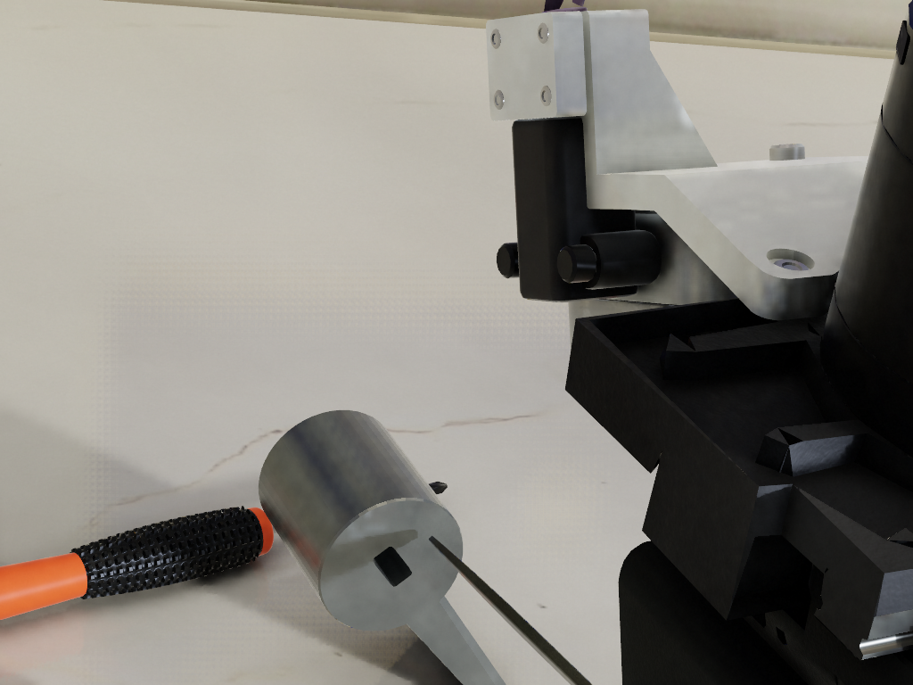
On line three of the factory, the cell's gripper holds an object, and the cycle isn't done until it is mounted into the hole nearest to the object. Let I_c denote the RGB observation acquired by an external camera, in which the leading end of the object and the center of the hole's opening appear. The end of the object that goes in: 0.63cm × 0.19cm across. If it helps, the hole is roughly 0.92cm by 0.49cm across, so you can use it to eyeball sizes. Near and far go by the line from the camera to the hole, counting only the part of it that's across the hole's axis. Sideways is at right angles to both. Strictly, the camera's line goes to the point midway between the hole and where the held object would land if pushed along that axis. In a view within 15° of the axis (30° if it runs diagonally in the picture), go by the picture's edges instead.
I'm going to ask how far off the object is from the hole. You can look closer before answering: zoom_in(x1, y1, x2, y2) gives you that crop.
zoom_in(360, 460, 560, 660)
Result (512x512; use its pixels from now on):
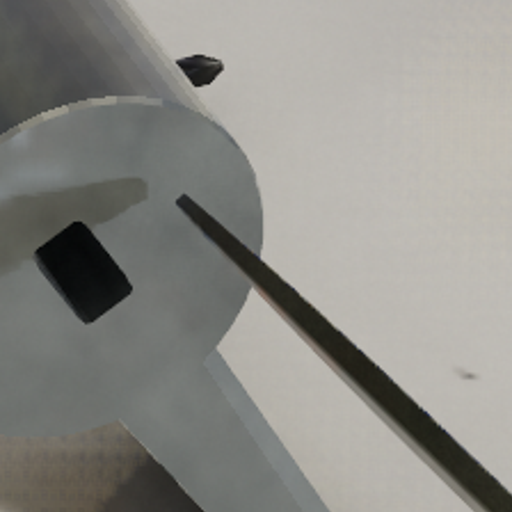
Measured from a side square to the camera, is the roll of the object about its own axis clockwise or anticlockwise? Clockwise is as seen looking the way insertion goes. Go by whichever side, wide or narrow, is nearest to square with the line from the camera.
clockwise
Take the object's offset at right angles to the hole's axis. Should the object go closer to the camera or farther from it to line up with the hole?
Farther
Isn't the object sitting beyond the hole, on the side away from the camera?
No
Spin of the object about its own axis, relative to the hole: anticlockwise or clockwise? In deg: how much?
anticlockwise, 1°
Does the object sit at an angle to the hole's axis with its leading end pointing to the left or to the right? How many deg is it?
left, 6°
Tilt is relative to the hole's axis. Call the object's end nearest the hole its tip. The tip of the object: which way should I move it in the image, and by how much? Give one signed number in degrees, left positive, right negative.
-6°
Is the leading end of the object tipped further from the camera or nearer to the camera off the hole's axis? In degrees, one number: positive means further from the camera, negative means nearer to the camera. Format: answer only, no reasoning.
4
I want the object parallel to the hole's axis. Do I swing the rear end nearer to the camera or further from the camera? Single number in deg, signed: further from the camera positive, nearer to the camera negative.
4
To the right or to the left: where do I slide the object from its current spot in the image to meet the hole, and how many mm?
To the left, 9.3 mm
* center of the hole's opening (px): (82, 272)
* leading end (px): (184, 203)
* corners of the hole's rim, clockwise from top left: (28, 255), (79, 216), (136, 289), (85, 327)
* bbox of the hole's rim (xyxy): [28, 216, 136, 327]
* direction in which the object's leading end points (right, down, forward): [-0.44, -0.35, 0.82]
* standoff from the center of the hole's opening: 4.0 mm
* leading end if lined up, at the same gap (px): (102, 301)
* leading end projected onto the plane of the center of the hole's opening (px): (163, 175)
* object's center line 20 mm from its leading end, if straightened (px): (291, 349)
